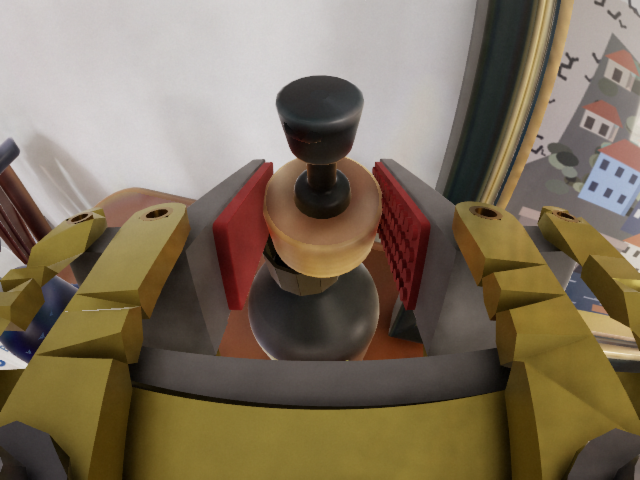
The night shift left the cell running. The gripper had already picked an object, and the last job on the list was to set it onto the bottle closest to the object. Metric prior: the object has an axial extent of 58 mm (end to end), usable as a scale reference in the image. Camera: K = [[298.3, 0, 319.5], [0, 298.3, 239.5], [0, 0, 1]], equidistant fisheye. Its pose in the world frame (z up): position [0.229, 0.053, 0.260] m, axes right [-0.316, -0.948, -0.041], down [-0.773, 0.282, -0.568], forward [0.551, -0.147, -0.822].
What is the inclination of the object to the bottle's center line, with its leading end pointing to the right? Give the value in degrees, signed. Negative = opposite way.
0

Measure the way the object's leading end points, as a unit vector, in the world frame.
[0.11, -0.02, -0.99]

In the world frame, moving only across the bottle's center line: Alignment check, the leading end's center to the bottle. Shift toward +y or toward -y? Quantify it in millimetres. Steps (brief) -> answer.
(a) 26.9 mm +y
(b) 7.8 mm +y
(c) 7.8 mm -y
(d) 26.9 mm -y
Move to the right ≈ -8.1 mm, along [-0.22, -0.98, 0.00]
Move away from the viewer ≈ 0.8 mm, along [0.98, -0.22, 0.00]
y: -8.1 × -0.98 + 0.8 × -0.22 = 7.8 mm
So: b

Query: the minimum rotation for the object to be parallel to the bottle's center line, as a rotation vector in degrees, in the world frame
[1, 7, 0]

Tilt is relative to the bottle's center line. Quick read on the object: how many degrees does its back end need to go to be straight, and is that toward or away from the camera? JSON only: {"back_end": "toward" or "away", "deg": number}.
{"back_end": "away", "deg": 7}

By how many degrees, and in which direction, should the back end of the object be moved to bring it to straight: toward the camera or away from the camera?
7°, away from the camera
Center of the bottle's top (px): (301, 237)
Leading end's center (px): (323, 231)
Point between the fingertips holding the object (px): (322, 190)
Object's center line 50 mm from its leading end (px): (320, 122)
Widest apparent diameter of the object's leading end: 101 px
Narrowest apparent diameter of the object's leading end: 88 px
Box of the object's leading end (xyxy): [272, 190, 373, 279]
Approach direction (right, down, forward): [0.04, 0.57, 0.82]
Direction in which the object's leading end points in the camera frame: [0.02, 0.47, 0.88]
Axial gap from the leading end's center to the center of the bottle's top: 3.4 mm
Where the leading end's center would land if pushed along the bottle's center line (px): (323, 236)
